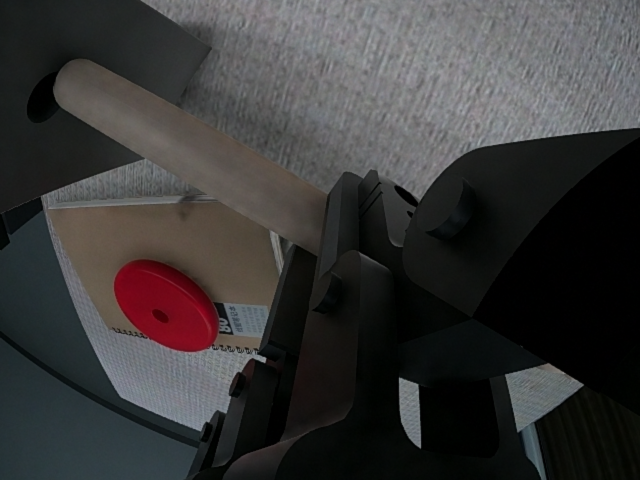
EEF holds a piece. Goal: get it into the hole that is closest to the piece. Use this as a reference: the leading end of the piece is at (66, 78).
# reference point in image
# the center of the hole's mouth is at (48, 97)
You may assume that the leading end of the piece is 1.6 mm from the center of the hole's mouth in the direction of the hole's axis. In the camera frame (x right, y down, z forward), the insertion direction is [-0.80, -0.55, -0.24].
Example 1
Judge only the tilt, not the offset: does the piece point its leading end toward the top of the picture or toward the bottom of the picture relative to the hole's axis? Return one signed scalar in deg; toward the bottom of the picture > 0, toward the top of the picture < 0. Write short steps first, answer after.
Leading end at (66, 78)
50 mm back along its center line: (205, 153)
If it were straight, that would be at (195, 170)
The difference has a component of 19.8 px toward the top of the picture
At about 4.11 px/mm, that's 19.8 / 4.11 = 4.8 mm
Its rear end leans asin(4.8 / 50) = 6° that way, so its leading end points toward the bottom of the picture
Final answer: +6
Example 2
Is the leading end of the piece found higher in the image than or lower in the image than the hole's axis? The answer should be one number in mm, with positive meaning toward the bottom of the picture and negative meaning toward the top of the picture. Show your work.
Leading end at (66, 78), hole at (48, 97)
Gap along the axis ≈ 1.6 mm
Pushed straight in, it lands at (63, 76)
Its miss has a component of 26.1 px toward the top of the picture
Scale that way ≈ 3.59 px/mm
Offset = 26.1 / 3.59 = 7.3 mm
Final answer: -7.3
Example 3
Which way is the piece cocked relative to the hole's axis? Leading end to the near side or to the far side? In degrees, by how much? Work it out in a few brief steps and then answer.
If it were straight, the piece would be seen about 50° from end-on
It's seen about 49° from end-on
Its rear end leans 50 - 49 = 1° to the near side, so its leading end points to the far side
Final answer: far side, 1 deg
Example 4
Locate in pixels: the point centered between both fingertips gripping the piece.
(349, 244)
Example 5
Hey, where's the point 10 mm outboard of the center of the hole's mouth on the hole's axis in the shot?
(67, 113)
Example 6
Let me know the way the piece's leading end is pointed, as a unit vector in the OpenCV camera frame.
[-0.85, -0.47, -0.22]
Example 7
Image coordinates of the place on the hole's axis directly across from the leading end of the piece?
(51, 100)
